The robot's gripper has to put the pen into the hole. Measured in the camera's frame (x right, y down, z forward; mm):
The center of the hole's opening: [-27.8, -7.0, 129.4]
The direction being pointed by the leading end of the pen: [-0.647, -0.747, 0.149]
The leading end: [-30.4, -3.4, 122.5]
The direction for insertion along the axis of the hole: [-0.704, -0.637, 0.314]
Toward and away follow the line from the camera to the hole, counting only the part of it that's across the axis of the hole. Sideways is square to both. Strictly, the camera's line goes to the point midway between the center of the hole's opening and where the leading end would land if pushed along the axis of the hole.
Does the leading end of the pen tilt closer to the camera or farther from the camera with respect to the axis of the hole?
closer
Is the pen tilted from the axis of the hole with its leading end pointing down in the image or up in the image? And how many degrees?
up, 6°
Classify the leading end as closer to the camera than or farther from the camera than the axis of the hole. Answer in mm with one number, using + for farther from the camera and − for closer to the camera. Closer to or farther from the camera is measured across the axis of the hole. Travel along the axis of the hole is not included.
-5.6
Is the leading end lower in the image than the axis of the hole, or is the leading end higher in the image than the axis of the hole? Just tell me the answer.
lower
